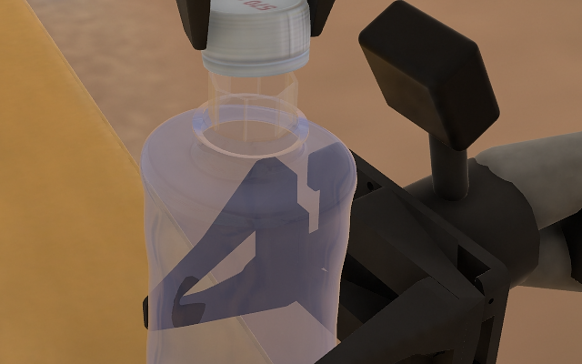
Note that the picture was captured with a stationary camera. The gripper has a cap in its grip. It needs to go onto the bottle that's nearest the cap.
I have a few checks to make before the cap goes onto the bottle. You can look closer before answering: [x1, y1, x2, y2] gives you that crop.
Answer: [170, 0, 340, 170]
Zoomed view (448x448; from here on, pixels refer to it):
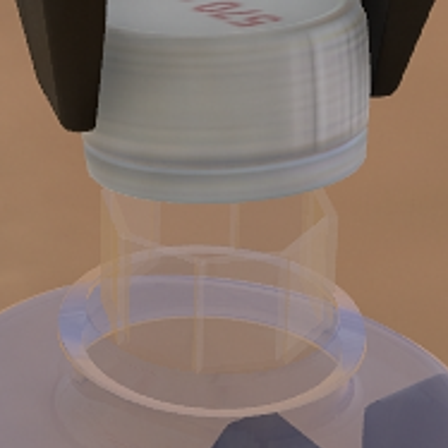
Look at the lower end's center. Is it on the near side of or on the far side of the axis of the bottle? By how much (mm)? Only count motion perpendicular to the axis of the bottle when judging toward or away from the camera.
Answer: 2 mm to the near side
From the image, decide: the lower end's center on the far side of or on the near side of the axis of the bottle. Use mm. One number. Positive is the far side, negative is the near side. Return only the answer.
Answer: -2
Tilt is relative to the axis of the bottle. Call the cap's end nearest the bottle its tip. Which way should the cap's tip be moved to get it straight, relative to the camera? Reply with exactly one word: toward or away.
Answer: away
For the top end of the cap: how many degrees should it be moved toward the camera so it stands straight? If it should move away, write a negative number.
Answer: +13°
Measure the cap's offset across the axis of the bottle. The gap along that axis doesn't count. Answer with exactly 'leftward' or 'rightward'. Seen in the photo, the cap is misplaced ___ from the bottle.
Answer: rightward
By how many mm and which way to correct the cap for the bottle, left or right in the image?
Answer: 1 mm left
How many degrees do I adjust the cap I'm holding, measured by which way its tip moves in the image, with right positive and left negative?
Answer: -5°
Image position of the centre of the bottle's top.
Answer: [218, 203]
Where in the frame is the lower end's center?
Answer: [227, 163]
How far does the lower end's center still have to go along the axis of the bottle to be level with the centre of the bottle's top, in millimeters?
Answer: 6 mm
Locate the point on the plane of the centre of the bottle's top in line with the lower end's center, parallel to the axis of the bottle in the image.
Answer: [225, 210]
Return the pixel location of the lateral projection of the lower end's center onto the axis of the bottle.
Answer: [220, 156]
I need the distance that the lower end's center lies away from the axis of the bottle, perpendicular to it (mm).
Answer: 2
